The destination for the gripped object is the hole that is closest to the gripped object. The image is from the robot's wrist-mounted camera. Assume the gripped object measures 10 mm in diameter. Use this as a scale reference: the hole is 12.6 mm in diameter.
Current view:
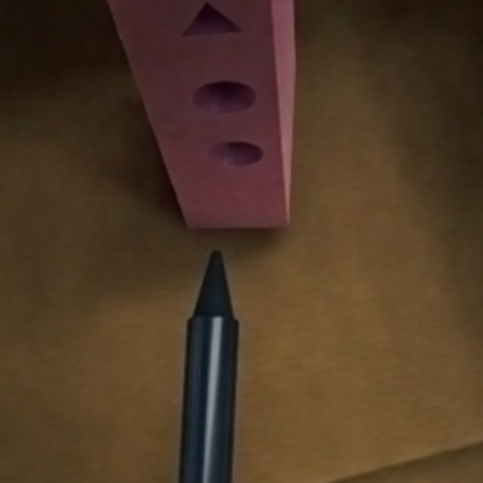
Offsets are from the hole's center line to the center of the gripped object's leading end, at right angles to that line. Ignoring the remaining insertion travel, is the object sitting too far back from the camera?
Yes.

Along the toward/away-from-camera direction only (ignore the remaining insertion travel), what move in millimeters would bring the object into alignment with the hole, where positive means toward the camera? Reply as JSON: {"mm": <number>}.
{"mm": 4.4}

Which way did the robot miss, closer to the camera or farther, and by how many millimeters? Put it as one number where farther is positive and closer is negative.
+4.4 mm
